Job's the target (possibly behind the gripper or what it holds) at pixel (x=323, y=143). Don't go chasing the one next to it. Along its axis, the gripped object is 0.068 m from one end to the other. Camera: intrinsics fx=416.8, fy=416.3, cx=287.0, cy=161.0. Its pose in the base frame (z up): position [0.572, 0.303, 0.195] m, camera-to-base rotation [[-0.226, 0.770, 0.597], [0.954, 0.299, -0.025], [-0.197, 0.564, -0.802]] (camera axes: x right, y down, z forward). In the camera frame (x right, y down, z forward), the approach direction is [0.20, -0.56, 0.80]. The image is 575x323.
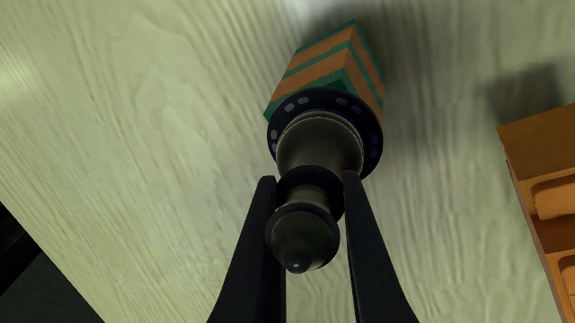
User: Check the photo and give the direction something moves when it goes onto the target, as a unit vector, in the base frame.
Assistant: [0.00, 0.00, -1.00]
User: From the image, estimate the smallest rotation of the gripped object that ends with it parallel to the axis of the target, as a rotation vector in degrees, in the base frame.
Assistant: [-1, 17, 0]
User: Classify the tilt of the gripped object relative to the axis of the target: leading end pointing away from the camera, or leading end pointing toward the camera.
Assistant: Away
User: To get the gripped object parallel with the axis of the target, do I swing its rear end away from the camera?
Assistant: Yes
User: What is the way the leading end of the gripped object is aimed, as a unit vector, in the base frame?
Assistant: [0.30, 0.01, -0.95]
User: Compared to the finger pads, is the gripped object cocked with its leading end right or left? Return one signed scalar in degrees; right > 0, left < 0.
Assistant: 3
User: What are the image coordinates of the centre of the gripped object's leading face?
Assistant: (320, 152)
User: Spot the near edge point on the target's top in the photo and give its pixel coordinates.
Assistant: (336, 91)
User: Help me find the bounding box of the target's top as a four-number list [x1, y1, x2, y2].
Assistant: [266, 89, 383, 190]
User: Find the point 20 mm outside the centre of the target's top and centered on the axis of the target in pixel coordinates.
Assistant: (314, 178)
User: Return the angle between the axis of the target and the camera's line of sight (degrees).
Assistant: 33 degrees
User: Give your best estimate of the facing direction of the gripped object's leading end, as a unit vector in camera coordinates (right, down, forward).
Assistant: [0.14, -0.31, 0.94]
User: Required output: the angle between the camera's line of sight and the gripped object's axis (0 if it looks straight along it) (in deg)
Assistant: 17 degrees
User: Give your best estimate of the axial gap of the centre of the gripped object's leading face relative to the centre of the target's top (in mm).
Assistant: 7 mm
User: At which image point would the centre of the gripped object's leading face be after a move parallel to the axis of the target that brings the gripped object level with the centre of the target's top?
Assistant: (322, 141)
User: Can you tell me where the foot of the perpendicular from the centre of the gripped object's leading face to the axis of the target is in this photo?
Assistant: (320, 155)
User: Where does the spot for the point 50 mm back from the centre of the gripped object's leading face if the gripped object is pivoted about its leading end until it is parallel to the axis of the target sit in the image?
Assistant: (290, 271)
